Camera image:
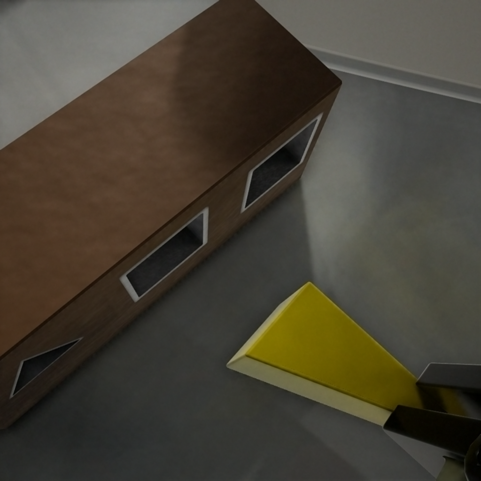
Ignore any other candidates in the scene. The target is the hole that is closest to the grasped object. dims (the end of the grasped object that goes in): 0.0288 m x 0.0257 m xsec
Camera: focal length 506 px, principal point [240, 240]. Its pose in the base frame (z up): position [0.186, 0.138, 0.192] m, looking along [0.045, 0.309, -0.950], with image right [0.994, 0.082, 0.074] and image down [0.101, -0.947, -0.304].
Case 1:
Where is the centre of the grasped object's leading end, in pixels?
[264, 325]
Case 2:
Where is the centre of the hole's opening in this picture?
[169, 257]
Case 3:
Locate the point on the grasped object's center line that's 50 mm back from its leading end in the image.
[405, 457]
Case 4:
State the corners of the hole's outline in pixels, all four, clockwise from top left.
[125, 275], [203, 211], [203, 244], [139, 297]
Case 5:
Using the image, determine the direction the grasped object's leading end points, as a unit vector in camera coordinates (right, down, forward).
[-0.73, -0.68, 0.09]
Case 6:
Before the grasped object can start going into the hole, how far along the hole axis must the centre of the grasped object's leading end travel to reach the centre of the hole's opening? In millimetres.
33.4 mm
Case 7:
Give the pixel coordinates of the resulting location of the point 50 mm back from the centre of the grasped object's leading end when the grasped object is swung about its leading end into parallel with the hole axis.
[400, 473]
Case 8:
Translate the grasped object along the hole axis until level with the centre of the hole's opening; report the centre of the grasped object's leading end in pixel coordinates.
[183, 237]
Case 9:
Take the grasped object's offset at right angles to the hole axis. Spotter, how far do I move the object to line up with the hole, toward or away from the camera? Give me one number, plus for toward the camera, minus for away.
-6.7 mm
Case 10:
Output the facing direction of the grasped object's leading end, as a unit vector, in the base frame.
[-0.79, 0.61, 0.07]
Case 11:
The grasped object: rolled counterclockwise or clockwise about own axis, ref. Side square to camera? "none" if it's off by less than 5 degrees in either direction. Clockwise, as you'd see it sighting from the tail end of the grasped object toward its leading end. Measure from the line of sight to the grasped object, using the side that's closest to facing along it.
Clockwise
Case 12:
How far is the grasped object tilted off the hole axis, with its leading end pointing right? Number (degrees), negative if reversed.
-4
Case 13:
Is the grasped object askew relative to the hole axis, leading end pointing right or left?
Left
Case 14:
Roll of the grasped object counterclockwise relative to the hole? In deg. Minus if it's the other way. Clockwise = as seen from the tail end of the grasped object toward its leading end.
-6
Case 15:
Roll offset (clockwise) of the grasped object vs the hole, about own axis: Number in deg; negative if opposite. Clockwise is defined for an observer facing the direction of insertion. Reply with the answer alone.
6
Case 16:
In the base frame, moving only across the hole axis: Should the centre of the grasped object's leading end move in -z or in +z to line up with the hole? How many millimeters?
-z, 7.7 mm
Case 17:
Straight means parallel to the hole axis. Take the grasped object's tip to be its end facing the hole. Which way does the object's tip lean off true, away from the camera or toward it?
Toward
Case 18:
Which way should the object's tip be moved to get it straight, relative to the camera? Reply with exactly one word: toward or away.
away
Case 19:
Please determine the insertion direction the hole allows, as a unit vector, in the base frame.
[-0.74, 0.68, 0.00]
